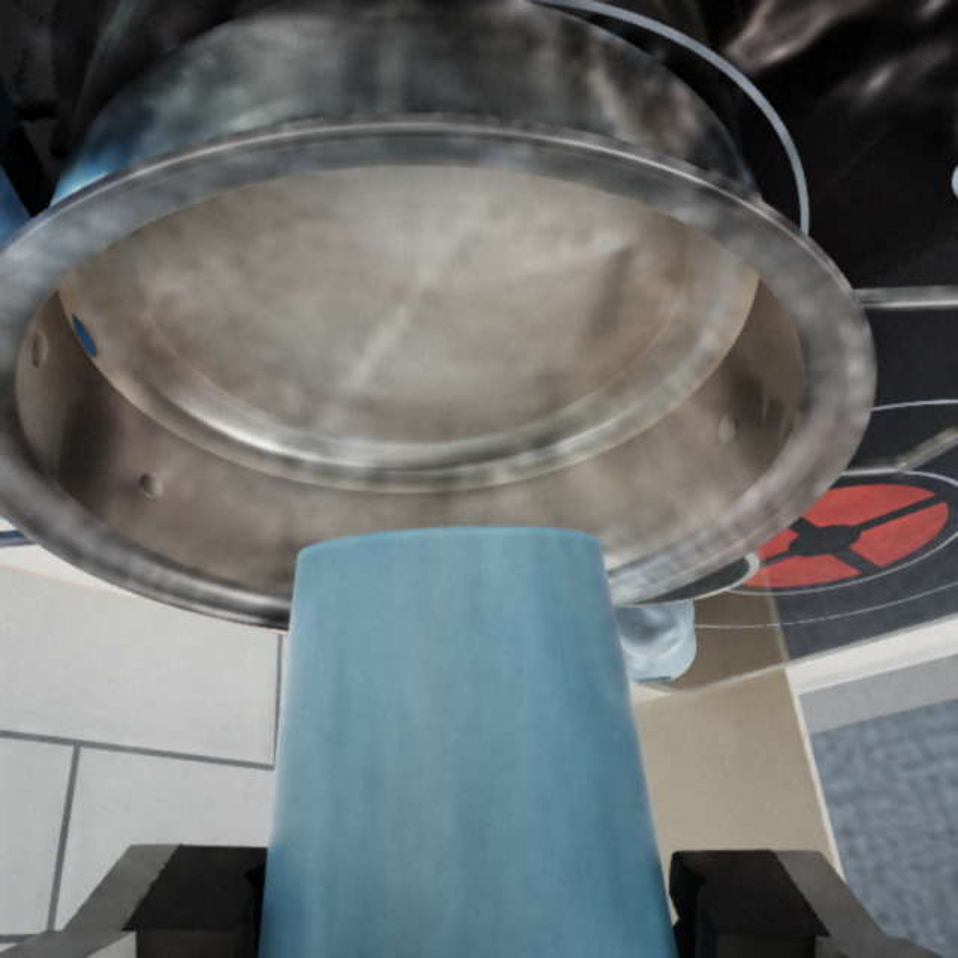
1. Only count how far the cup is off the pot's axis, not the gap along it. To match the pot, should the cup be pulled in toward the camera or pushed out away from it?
Pushed out
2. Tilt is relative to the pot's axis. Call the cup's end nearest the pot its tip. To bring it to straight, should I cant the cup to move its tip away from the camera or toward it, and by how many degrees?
Tip away from the camera, 18°
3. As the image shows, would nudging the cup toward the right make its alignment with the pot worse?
Yes
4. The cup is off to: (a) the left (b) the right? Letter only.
b
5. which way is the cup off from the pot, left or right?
right
